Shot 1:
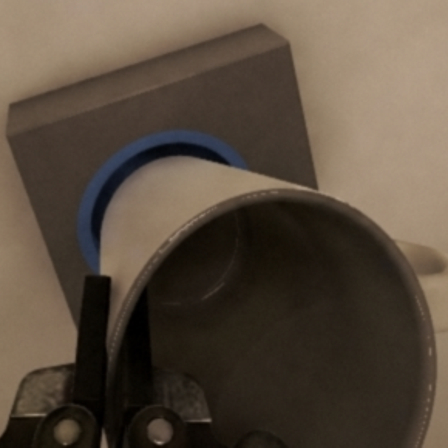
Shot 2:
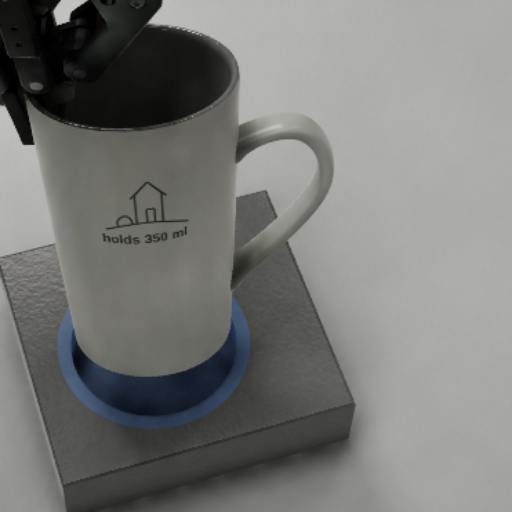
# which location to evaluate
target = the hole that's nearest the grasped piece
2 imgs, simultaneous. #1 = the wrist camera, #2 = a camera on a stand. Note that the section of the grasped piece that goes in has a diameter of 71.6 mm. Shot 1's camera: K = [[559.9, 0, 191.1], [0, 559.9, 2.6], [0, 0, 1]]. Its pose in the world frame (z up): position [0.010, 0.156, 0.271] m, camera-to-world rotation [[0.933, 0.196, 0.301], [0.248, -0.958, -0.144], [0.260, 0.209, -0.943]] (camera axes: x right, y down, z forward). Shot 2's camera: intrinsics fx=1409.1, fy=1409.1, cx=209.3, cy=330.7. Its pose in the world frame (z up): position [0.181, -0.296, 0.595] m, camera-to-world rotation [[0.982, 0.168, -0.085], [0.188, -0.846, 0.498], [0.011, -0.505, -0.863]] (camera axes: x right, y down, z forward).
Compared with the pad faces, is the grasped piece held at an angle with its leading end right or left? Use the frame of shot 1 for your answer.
left
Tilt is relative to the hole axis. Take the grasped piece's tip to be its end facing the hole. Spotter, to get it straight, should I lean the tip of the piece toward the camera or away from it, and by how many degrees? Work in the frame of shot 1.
Toward the camera, 19.7°
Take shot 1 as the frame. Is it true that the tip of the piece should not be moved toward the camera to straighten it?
No
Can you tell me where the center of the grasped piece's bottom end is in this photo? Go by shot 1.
(177, 233)
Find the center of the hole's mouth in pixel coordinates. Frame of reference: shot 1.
(170, 215)
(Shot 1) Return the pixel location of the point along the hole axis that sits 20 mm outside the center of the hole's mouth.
(180, 240)
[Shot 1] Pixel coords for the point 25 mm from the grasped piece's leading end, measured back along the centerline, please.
(188, 249)
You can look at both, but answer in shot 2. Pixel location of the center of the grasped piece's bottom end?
(153, 325)
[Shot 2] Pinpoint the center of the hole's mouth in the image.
(153, 342)
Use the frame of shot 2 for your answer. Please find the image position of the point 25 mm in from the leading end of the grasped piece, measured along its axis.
(149, 281)
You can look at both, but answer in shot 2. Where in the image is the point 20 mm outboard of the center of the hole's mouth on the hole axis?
(152, 319)
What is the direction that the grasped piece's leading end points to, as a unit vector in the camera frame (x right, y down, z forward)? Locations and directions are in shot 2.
[0.04, 0.77, 0.64]
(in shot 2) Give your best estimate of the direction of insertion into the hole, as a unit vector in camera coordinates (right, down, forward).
[-0.01, 0.51, 0.86]
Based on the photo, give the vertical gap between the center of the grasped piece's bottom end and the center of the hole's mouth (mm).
14.8 mm
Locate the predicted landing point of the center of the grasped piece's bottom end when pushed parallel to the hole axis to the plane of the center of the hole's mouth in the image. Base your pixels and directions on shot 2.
(153, 342)
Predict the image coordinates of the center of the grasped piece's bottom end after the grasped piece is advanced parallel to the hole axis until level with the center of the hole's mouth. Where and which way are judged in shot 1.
(170, 215)
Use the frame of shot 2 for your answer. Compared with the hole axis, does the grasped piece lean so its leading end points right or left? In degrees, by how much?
right, 1.9 deg
